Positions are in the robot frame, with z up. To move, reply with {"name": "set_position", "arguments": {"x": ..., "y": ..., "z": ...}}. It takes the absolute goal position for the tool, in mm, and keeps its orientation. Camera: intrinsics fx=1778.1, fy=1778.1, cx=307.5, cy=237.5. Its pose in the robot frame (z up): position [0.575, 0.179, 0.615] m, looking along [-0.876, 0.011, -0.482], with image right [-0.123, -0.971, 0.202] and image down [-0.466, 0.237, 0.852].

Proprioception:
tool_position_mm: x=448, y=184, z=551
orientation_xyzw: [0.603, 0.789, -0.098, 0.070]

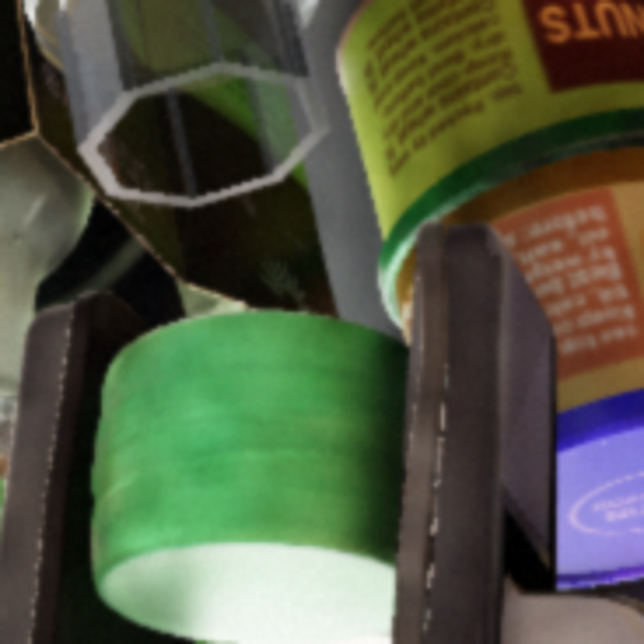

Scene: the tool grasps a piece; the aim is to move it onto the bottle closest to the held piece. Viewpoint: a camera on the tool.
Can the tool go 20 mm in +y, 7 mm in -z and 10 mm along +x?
{"name": "set_position", "arguments": {"x": 458, "y": 204, "z": 544}}
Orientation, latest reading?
[0.603, 0.789, -0.098, 0.070]
